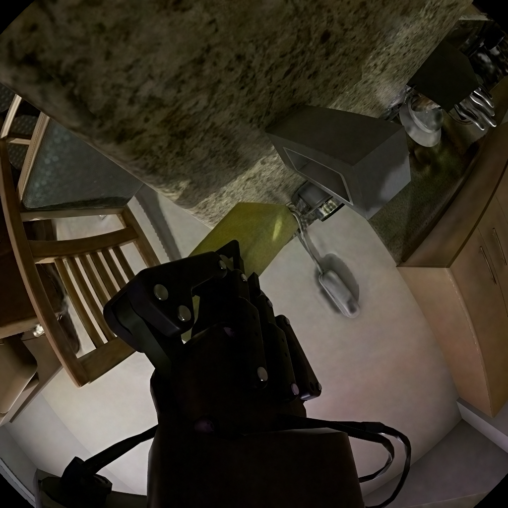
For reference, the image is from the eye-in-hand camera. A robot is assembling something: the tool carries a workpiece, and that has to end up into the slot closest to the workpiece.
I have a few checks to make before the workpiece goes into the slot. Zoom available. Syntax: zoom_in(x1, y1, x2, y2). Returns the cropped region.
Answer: zoom_in(190, 70, 390, 270)
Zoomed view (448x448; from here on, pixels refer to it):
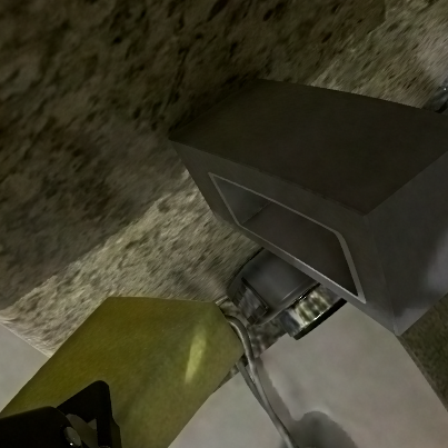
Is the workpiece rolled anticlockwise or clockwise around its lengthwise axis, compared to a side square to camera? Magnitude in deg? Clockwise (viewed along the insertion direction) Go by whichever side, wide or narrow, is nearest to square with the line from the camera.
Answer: 29° clockwise
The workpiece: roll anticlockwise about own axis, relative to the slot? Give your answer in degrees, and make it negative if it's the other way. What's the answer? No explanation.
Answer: 10
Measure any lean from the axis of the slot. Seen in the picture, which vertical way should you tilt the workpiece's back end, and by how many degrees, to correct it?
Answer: Up, 8°
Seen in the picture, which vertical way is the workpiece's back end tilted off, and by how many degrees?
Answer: Down, 8°
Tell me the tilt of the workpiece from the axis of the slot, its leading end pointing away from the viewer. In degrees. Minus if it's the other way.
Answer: 21
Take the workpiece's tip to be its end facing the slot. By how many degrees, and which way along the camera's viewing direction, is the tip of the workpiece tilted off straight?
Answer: 21° away from the camera
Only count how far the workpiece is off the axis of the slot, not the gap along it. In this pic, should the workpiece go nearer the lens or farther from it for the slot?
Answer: Nearer
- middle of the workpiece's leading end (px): (171, 317)
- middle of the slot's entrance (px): (279, 227)
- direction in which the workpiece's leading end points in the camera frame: [0.63, -0.74, 0.25]
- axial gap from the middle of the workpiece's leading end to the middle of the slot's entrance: 46.6 mm
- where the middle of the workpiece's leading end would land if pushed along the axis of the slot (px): (265, 242)
